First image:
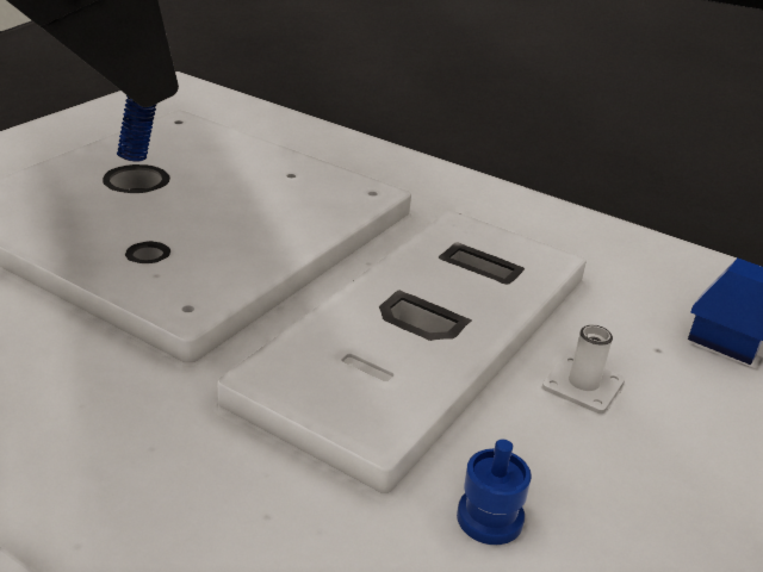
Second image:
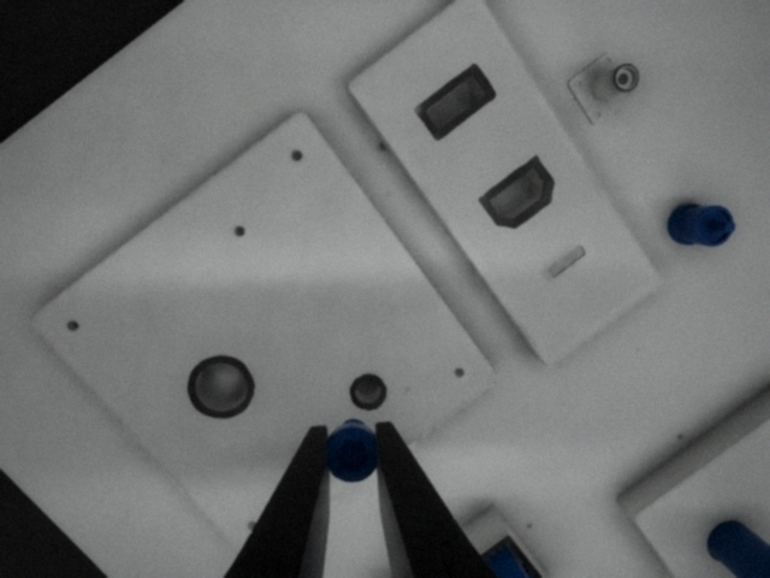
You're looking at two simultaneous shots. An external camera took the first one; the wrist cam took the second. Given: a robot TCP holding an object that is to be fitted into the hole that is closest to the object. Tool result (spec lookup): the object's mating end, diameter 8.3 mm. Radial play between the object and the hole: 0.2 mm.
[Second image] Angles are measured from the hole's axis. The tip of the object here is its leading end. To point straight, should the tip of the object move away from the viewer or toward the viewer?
toward
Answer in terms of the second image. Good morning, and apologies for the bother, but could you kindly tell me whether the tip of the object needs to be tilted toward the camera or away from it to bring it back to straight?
Toward
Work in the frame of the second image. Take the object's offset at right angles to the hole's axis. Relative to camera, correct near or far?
Near
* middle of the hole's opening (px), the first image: (147, 252)
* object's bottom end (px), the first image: (131, 156)
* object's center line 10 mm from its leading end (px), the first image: (138, 123)
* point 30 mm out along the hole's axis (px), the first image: (141, 158)
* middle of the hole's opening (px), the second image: (368, 392)
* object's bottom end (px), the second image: (353, 432)
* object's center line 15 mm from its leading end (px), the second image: (353, 443)
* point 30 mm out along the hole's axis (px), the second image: (373, 428)
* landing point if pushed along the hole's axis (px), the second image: (351, 398)
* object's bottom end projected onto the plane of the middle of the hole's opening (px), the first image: (138, 243)
